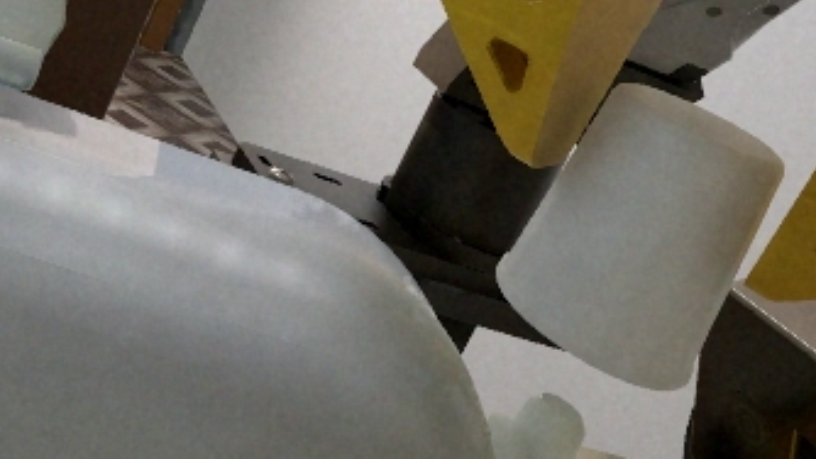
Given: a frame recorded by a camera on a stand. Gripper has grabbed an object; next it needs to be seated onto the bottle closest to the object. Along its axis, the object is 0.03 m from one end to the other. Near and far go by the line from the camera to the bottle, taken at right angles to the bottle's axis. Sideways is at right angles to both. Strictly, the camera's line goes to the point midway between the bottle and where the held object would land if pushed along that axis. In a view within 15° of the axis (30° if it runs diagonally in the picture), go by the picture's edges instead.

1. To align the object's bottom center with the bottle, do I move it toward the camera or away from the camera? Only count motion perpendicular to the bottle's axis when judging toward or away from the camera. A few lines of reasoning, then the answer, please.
Bottom at (587, 323), bottle at (562, 406)
Gap along the axis ≈ 8.1 mm
Pushed straight on, it lands at (558, 376)
Its miss has a component of 23.8 px away from the camera
Scale that way ≈ 2.7 px/mm
Offset = 23.8 / 2.7 = 8.8 mm
So: toward

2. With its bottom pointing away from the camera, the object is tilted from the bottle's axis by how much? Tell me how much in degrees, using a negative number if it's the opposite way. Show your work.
If it were straight, the object would be seen about 74° from end-on
It's seen about 70° from end-on
Its top leans 74 - 70 = 4° toward the camera, so its bottom points away from the camera
So: 4

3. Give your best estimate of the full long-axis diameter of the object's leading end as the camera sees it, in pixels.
223 px

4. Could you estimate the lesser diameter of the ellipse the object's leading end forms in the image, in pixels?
67 px

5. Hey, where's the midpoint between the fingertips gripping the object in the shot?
(642, 213)
